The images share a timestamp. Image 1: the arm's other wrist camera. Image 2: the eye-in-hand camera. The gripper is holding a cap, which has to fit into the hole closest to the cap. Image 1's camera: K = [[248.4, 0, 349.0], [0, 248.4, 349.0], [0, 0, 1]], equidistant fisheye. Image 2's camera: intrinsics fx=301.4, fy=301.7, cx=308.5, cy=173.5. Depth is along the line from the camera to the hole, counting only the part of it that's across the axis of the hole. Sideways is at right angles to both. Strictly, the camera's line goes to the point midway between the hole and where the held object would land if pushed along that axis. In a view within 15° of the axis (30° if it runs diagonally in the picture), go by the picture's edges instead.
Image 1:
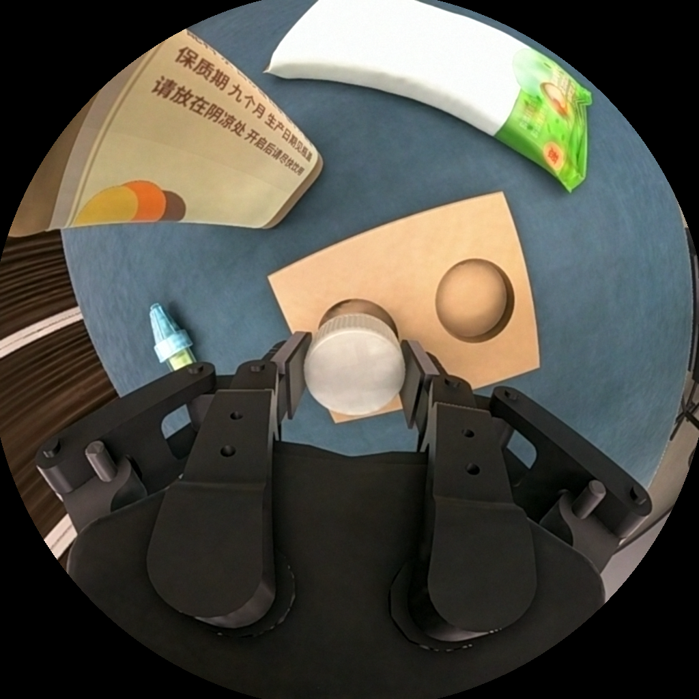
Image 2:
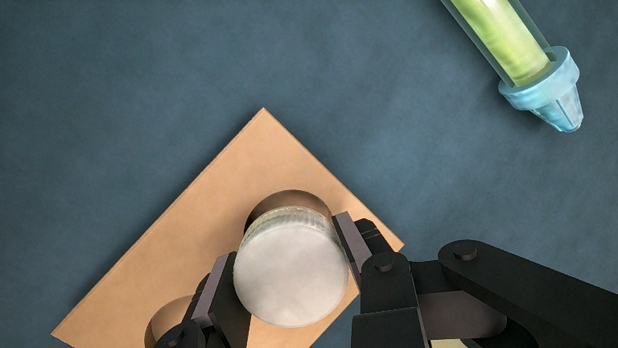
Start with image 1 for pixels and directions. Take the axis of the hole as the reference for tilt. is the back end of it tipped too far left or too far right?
right
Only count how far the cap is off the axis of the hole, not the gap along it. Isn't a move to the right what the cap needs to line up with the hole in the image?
No
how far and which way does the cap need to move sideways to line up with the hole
3 mm left
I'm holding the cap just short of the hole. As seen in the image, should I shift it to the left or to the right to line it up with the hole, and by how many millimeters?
To the left, 3 mm
